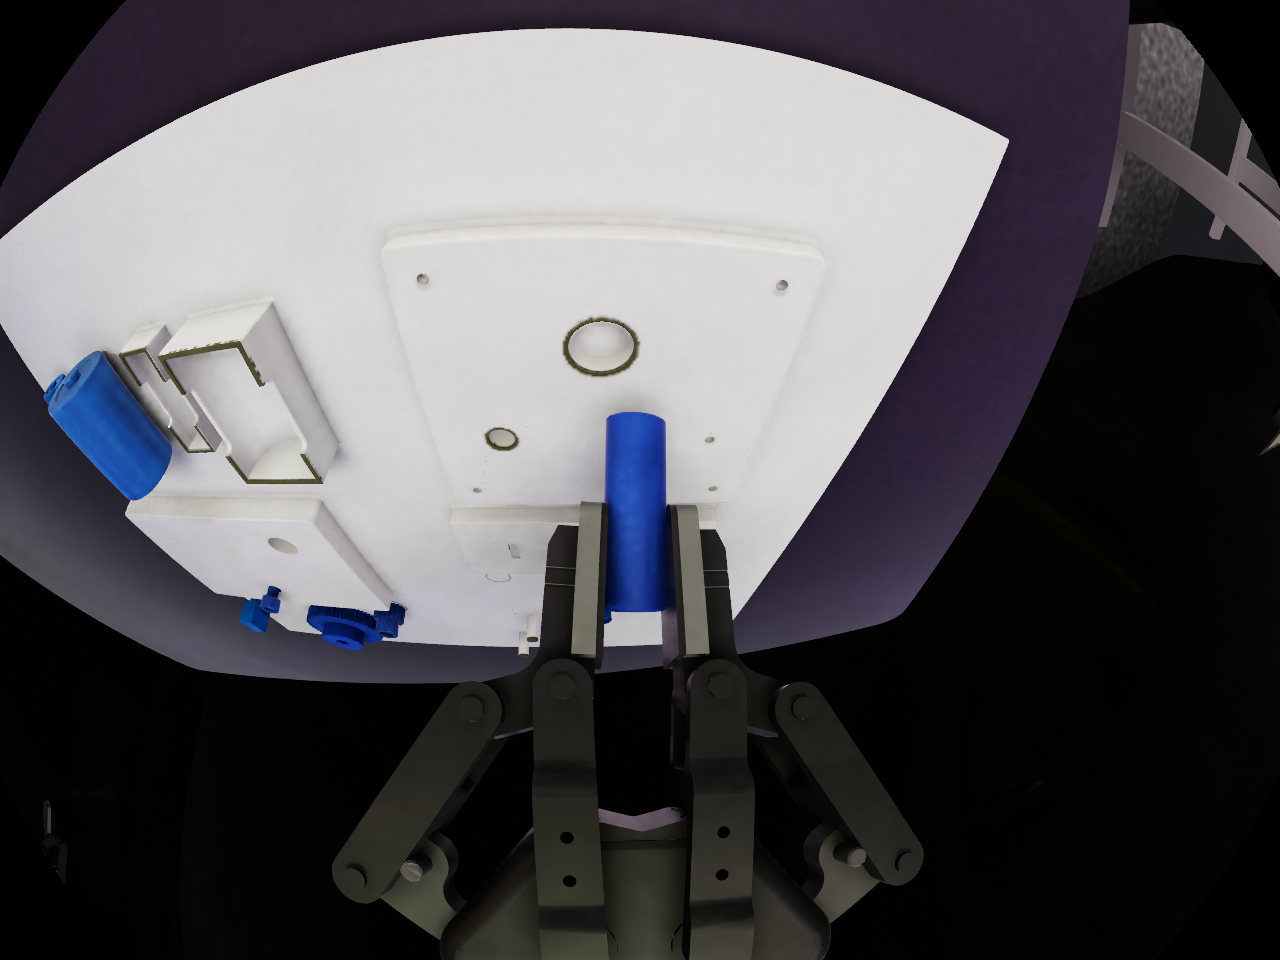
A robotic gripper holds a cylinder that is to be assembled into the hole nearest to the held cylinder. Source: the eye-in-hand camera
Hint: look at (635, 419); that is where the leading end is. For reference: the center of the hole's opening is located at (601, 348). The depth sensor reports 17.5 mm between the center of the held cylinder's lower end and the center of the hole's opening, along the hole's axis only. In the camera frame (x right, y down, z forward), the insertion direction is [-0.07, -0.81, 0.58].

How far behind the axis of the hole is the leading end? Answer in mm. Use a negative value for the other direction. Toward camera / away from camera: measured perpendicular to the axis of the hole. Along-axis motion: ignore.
10
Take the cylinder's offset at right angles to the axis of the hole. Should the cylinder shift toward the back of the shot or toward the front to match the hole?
Toward the front
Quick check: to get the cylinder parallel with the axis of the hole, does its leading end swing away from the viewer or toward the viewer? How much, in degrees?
away, 26°
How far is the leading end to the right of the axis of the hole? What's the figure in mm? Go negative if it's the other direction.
8
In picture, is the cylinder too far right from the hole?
Yes
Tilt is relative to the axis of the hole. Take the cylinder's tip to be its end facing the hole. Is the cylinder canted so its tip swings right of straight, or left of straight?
Right
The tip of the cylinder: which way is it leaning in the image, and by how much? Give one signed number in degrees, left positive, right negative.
-4°
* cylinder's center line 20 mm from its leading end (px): (635, 495)
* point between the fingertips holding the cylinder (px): (635, 544)
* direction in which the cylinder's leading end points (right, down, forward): [0.01, -0.98, 0.18]
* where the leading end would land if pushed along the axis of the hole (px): (632, 375)
